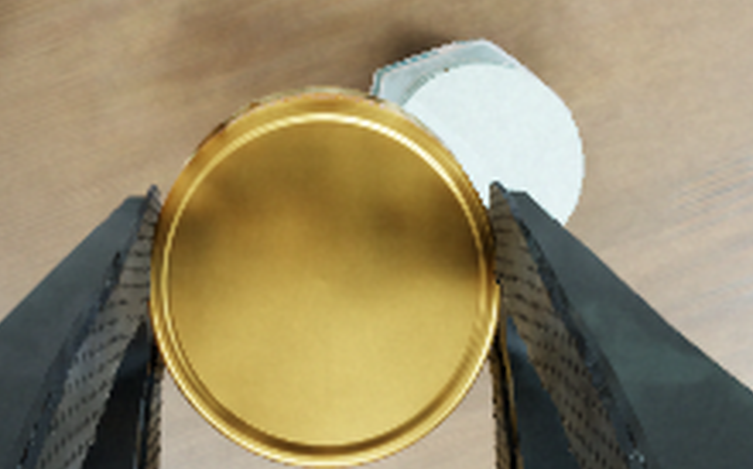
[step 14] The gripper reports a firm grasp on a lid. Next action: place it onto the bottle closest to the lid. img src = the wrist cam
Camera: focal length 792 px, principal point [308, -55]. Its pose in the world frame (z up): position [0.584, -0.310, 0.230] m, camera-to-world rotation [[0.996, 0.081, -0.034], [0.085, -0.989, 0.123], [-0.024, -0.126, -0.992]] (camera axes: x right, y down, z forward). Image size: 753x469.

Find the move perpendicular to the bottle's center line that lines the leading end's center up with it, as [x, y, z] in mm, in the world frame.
[28.5, 7.2, 0.0]

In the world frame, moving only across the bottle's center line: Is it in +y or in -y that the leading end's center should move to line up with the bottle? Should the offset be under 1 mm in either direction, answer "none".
+y
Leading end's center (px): [322, 252]

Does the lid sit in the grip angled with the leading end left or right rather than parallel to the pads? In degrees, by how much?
0°
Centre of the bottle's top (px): [486, 161]
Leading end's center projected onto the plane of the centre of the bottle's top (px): [324, 187]
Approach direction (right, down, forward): [0.02, 0.13, 0.99]
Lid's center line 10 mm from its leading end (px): [323, 276]

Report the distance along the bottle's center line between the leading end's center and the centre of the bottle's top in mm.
Can't tell exactly when looking along the axis: roughly 33 to 49 mm. A side view would settle it.
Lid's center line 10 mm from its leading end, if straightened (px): [322, 275]

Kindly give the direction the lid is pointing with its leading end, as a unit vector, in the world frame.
[-0.02, 0.01, -1.00]

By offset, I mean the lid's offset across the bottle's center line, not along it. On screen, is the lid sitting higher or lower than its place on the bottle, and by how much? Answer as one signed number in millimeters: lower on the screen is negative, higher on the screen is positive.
-4.8 mm

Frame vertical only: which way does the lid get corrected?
Toward the top
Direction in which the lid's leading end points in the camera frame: [0.01, 0.12, 0.99]
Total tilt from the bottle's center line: 1°
